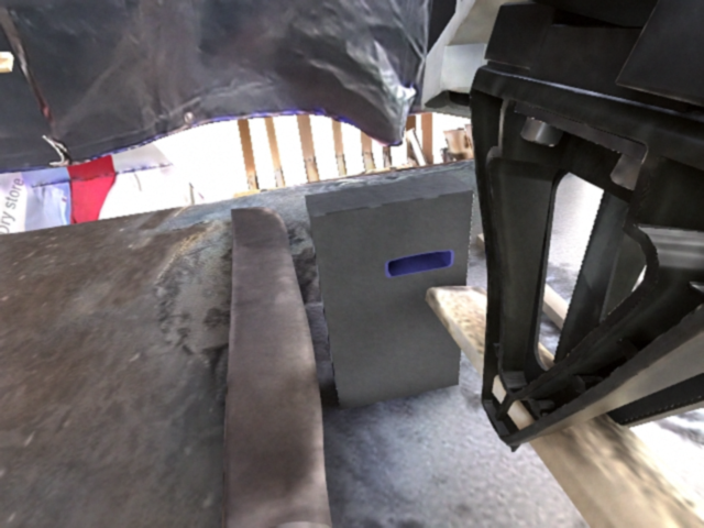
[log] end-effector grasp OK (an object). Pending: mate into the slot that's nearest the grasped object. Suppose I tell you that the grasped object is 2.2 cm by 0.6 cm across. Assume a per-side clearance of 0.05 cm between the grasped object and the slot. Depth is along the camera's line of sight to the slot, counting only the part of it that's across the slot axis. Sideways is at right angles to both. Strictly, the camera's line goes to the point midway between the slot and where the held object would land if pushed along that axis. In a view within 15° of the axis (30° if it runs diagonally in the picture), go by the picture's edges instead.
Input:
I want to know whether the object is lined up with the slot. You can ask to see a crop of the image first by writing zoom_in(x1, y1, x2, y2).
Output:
zoom_in(280, 188, 620, 528)
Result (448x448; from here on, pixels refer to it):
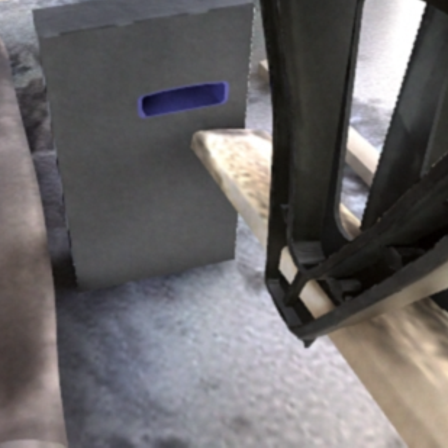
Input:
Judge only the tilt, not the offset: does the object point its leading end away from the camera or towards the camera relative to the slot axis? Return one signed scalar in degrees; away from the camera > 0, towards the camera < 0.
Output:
+2
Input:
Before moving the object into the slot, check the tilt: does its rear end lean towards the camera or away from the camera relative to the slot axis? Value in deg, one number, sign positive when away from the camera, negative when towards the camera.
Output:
-2
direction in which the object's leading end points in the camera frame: [-0.20, -0.43, 0.88]
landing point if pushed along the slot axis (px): (221, 129)
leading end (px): (229, 138)
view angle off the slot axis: 36°
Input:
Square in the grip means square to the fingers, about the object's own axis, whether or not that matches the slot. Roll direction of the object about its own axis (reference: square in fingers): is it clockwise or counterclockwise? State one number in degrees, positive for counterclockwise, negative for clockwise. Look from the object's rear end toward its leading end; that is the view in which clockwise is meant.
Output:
+3
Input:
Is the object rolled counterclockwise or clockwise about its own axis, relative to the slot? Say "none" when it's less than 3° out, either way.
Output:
clockwise
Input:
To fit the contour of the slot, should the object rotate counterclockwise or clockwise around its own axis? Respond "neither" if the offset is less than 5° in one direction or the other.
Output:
counterclockwise
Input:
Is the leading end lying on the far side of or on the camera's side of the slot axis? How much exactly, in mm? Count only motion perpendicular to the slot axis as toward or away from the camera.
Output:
far side, 16 mm
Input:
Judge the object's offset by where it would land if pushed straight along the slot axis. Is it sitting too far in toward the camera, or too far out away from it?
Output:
Too far out away from it
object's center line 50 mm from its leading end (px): (349, 274)
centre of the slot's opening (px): (183, 98)
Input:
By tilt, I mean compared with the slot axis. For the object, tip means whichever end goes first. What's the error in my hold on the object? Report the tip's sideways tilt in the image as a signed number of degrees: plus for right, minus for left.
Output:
-3°
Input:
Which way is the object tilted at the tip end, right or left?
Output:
Left
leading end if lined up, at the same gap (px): (190, 107)
